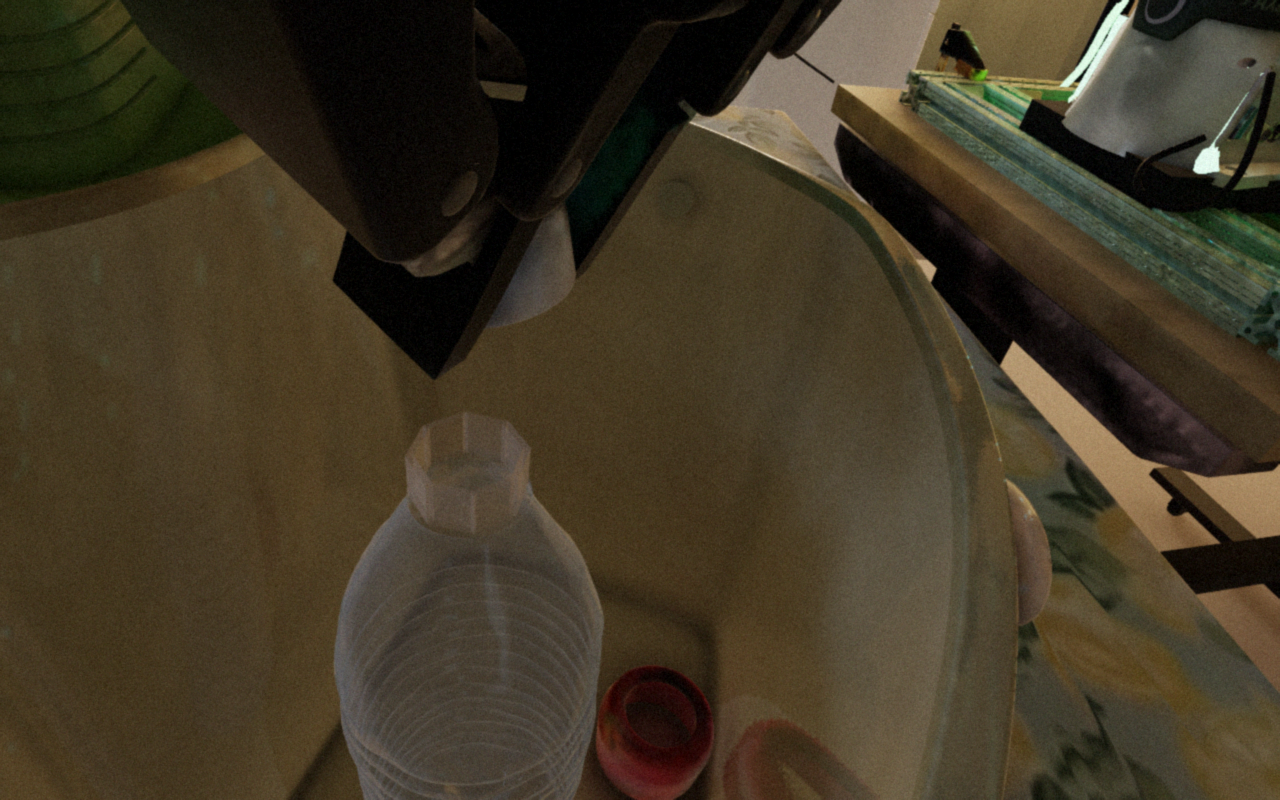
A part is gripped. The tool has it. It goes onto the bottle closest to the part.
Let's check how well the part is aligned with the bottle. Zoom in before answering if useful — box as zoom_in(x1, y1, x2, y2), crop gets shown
zoom_in(270, 100, 740, 570)
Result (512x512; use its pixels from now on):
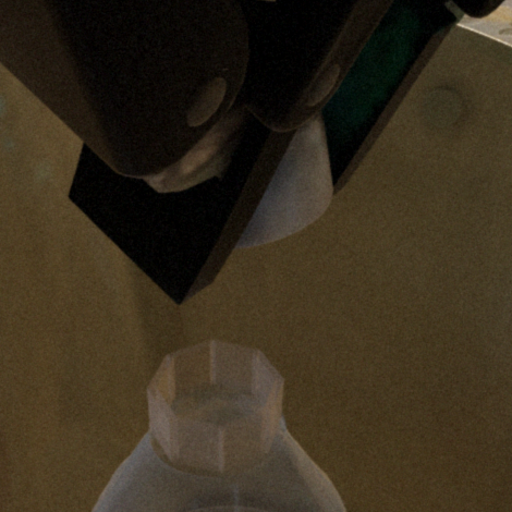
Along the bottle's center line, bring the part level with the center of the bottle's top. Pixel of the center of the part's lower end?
(235, 379)
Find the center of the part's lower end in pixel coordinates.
(238, 207)
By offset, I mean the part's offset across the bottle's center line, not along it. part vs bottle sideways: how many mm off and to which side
3 mm, right
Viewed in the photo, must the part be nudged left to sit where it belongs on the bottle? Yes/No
Yes
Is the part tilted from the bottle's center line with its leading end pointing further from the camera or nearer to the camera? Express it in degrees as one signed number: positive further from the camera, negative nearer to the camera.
-6
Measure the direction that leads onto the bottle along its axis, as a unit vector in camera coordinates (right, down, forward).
[-0.14, 0.76, 0.63]
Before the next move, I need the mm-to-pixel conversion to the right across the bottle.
5.9
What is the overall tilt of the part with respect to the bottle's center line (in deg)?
13 degrees
